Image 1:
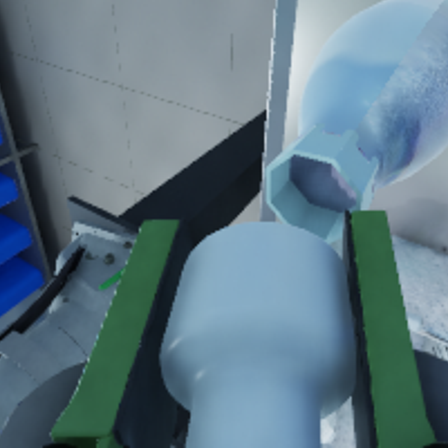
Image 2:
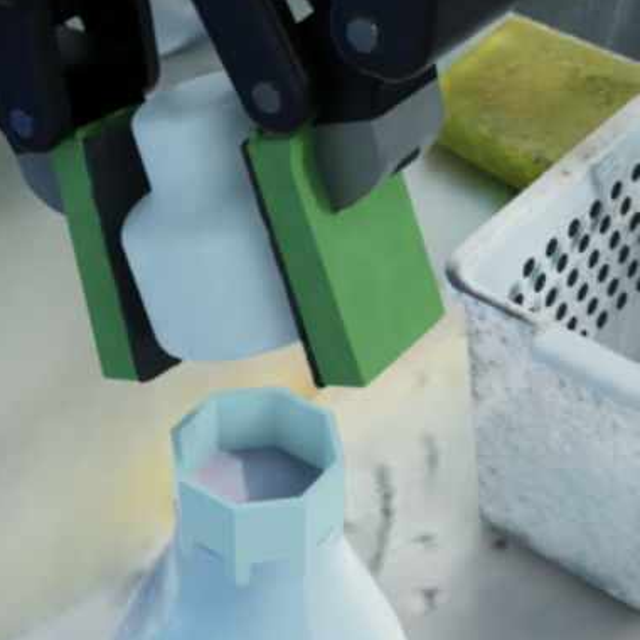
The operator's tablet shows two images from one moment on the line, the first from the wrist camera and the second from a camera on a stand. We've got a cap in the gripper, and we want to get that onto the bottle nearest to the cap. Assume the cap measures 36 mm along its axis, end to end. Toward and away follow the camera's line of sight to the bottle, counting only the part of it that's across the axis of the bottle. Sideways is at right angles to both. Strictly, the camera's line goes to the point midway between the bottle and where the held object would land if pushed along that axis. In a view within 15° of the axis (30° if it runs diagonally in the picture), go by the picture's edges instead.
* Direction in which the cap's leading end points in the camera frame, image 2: [0.35, 0.85, 0.40]
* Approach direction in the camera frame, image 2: [0.06, 0.72, 0.69]
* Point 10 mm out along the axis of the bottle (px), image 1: (295, 220)
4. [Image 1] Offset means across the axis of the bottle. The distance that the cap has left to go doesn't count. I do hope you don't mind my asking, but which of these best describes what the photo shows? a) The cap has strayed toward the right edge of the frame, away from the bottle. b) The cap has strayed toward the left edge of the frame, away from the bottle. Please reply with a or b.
a
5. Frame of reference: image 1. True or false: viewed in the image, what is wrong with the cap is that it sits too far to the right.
True
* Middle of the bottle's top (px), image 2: (257, 444)
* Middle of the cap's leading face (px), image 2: (266, 309)
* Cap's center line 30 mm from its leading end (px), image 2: (202, 132)
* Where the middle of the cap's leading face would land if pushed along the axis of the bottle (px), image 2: (266, 431)
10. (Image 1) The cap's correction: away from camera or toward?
Toward the camera.
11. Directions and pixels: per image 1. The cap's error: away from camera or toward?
Away from the camera.
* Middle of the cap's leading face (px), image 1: (265, 279)
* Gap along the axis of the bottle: 0.0267 m
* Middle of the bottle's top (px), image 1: (310, 198)
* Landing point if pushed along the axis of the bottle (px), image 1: (312, 210)
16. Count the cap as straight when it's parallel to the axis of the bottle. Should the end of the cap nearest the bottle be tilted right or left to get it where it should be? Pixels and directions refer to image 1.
right
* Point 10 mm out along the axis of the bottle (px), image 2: (257, 401)
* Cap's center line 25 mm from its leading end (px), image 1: (256, 412)
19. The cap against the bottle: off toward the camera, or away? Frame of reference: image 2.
away
